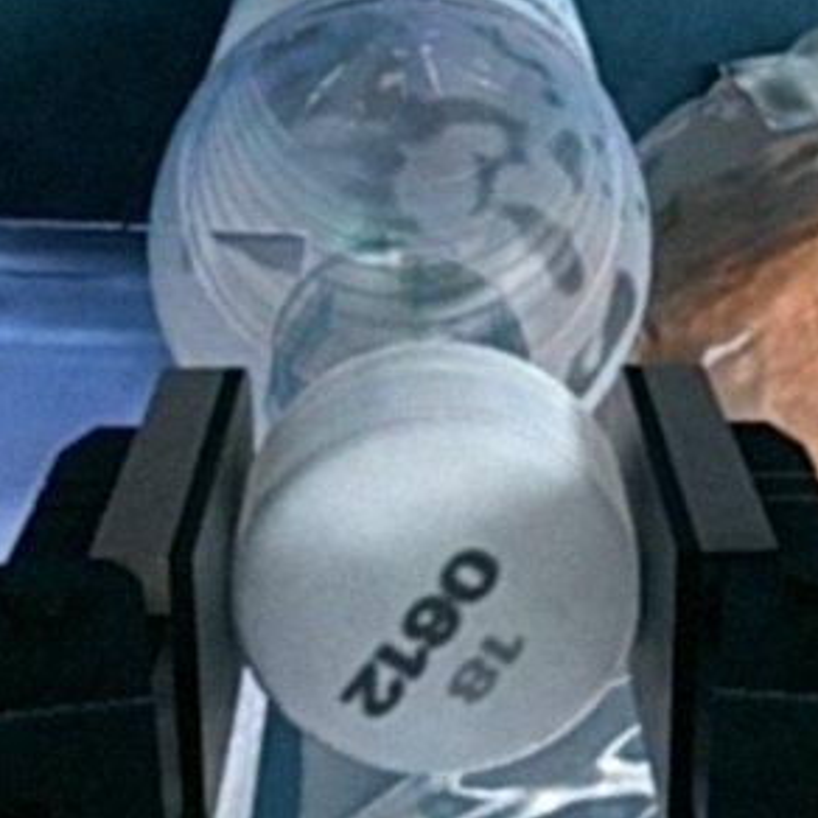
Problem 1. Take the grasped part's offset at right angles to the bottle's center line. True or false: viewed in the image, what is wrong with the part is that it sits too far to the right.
True
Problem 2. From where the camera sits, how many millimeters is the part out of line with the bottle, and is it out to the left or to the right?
3.1 mm, to the right
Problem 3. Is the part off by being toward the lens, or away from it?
Toward the lens, 4.1 mm.
